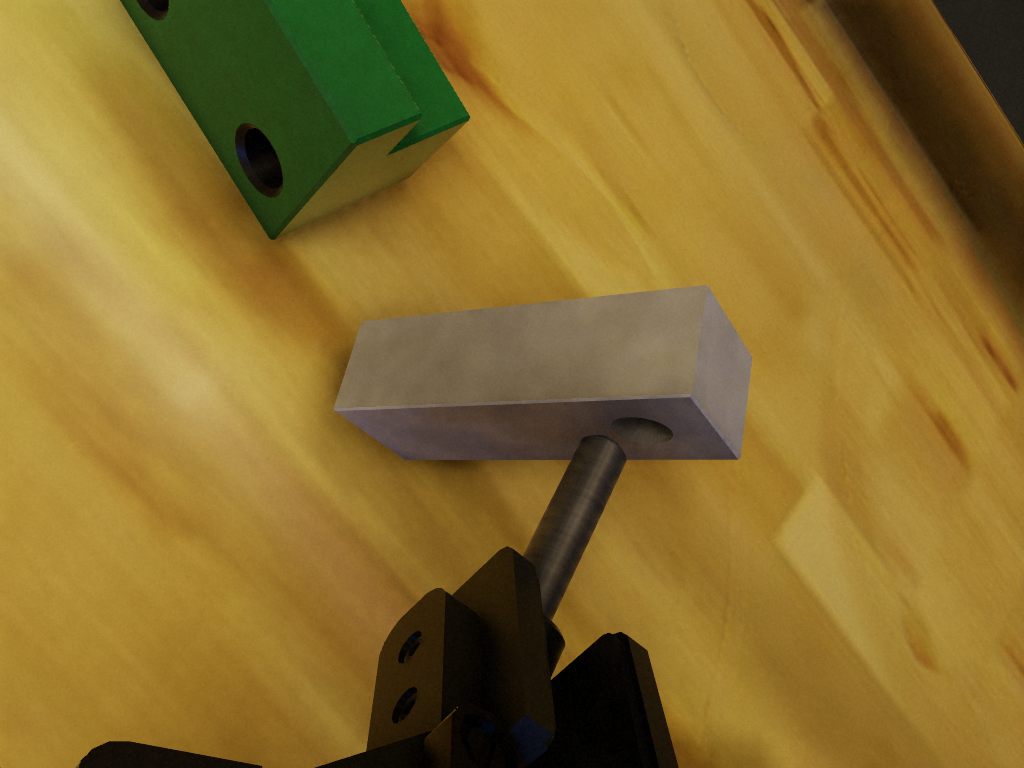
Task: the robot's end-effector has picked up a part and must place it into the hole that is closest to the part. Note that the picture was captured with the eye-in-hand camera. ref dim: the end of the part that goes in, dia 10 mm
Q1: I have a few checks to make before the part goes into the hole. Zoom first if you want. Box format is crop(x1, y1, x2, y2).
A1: crop(450, 390, 730, 670)
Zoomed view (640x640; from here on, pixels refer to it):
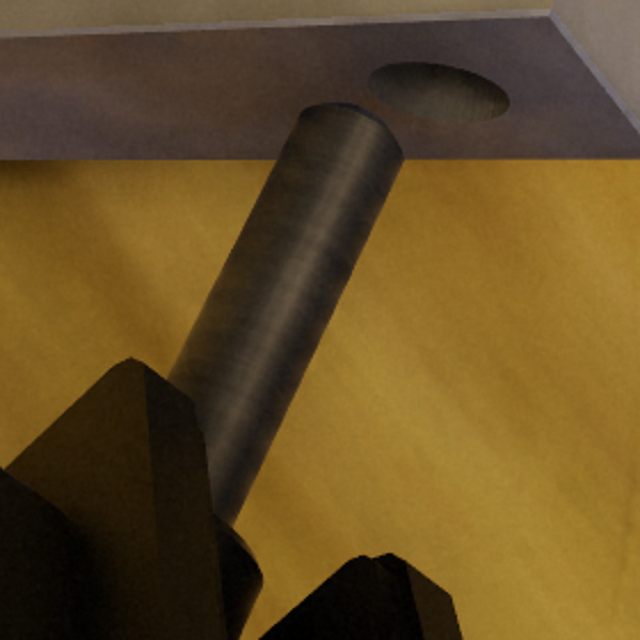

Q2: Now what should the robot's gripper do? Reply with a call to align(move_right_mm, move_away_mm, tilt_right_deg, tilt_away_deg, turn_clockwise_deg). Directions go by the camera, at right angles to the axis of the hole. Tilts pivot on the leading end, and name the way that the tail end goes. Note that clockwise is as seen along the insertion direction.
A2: align(6.5, 0.7, 13, 9, 0)

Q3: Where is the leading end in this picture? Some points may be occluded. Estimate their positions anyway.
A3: [356, 127]

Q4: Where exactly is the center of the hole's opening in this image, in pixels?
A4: [438, 93]

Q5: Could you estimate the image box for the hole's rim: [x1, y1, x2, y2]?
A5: [367, 62, 509, 122]

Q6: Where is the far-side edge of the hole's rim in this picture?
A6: [432, 119]

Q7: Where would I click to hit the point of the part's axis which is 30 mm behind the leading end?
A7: [216, 415]

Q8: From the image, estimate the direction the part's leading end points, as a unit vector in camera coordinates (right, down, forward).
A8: [0.43, -0.74, 0.51]

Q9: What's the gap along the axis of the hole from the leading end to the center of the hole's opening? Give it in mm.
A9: 4.9 mm

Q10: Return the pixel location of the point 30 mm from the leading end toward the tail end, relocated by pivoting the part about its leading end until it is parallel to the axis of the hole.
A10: [295, 460]
